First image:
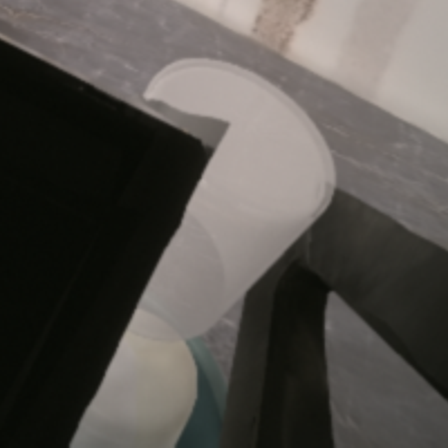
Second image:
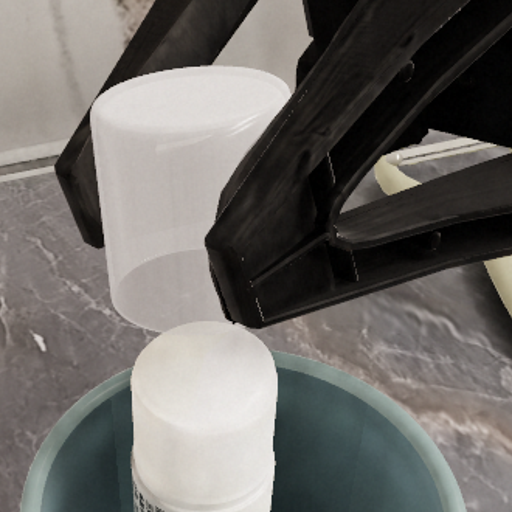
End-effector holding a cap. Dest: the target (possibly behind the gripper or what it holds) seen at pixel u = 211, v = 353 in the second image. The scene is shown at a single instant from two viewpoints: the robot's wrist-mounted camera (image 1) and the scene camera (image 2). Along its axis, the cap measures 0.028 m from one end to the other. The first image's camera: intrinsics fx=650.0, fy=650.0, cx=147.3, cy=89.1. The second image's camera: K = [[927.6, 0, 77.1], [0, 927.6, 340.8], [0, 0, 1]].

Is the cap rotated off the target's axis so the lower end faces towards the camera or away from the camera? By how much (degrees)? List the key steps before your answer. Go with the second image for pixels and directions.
If it were straight, the cap would be seen about 49° from end-on
It's seen about 61° from end-on
Its back end leans 61 - 49 = 12° away from the camera, so its lower end points towards the camera
=> Towards, 12 deg
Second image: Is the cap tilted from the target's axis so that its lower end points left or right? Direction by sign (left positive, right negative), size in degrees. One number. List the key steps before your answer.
Lower end at (201, 288)
20 mm back along its center line: (192, 153)
If it were straight, that would be at (201, 168)
The difference has a component of 9.3 px left
At about 7.89 px/mm, that's 9.3 / 7.89 = 1.2 mm
Its back end leans asin(1.2 / 20) = 3° that way, so its lower end points right
=> -3
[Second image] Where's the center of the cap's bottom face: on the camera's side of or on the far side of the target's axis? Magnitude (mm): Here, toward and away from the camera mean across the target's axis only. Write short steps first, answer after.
The second image: lower end at (201, 288), target at (211, 353)
The first image: lower end at (150, 255), target at (130, 359)
Let g be the gap along the axis, d the offset away from the second image's camera, and s the offset to the right in the second image
s ≈ -1.7 mm
In the second image it looks 9.3 mm out along the axis: 0.71 g + 0.71 d + 0.01 s = 9.3
In the first image it looks 13.7 mm out along the axis: 0.6 g - 0.45 d - 0.66 s = 13.7
Solving: g = 17.6 mm, d = -4.5 mm
=> Camera's side, 4.5 mm
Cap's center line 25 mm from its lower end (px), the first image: (236, 143)
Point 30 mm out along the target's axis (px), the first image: (185, 219)
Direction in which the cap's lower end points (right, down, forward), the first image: [-0.41, 0.69, 0.59]
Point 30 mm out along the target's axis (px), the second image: (213, 197)
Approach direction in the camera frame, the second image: [0.09, 0.71, 0.69]
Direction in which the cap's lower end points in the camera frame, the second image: [0.13, 0.84, 0.52]
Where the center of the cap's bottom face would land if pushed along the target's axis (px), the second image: (201, 374)
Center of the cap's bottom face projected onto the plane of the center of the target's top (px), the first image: (122, 332)
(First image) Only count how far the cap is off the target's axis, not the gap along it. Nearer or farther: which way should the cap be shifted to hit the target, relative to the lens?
Nearer
